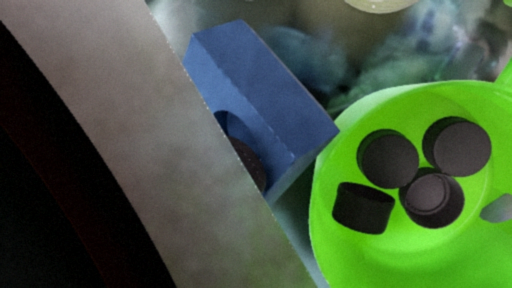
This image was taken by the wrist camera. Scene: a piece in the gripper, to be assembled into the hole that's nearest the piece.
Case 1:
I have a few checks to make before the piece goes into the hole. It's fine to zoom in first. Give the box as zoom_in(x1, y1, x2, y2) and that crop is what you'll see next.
zoom_in(150, 70, 340, 260)
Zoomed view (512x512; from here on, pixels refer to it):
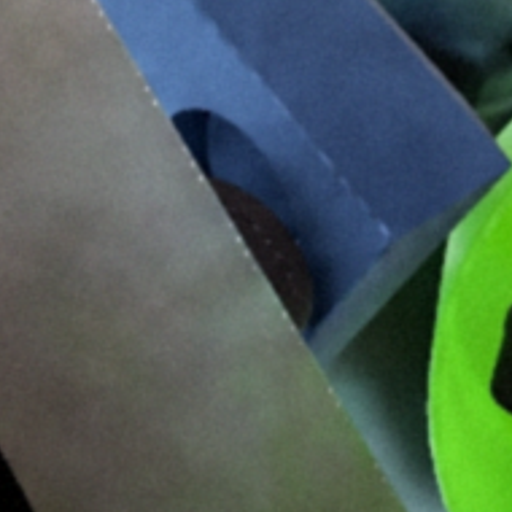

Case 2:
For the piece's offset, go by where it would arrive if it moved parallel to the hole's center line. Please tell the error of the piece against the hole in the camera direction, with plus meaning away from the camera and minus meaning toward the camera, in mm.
-1.2 mm

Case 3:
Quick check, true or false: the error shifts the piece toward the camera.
True

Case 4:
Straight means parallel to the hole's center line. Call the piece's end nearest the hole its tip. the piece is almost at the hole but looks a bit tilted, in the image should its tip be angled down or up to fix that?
its tip should be angled down.

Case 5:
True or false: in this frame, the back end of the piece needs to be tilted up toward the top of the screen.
True

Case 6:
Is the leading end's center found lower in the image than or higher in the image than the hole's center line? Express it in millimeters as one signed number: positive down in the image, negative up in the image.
8.2

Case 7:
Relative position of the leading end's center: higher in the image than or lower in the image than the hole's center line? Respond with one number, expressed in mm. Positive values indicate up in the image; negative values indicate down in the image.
-8.2

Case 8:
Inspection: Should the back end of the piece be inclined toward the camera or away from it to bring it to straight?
The back end should be inclined 10° away from the camera.

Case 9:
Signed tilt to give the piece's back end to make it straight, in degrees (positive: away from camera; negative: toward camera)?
+10°
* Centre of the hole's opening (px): (223,206)
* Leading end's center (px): (223,263)
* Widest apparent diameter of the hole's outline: 208 px
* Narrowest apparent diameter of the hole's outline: 116 px
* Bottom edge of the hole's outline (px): (274,297)
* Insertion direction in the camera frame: [0.70, -0.39, 0.60]
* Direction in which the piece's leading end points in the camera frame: [0.50, -0.50, 0.71]
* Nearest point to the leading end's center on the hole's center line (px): (194,221)
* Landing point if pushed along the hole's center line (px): (251,247)
